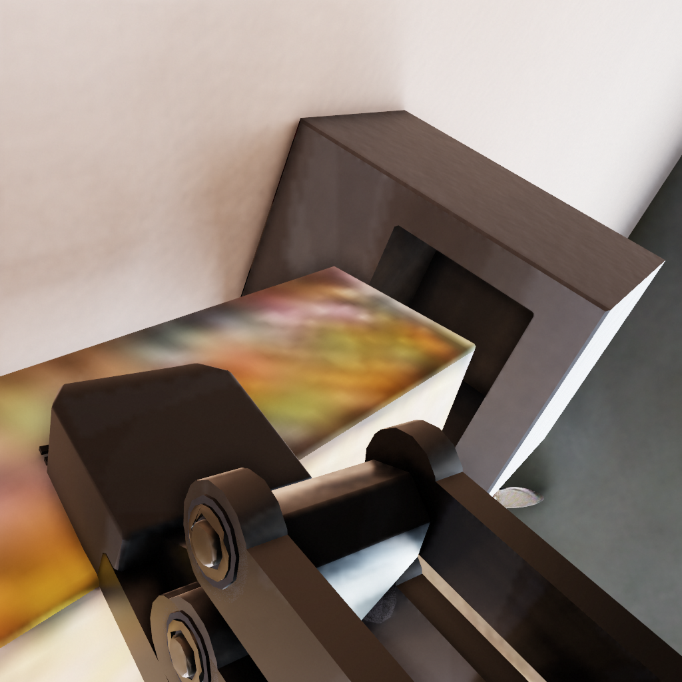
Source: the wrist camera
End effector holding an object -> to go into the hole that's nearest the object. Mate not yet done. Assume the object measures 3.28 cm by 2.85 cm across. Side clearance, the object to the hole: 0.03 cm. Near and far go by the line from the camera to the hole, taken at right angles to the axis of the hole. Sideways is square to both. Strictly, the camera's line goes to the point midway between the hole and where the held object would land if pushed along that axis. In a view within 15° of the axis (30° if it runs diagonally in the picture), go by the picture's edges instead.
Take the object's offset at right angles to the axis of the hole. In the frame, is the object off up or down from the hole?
down
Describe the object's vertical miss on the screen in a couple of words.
Too far down
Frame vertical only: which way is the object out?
Toward the bottom
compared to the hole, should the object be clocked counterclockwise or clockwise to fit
clockwise
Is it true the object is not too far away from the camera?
No
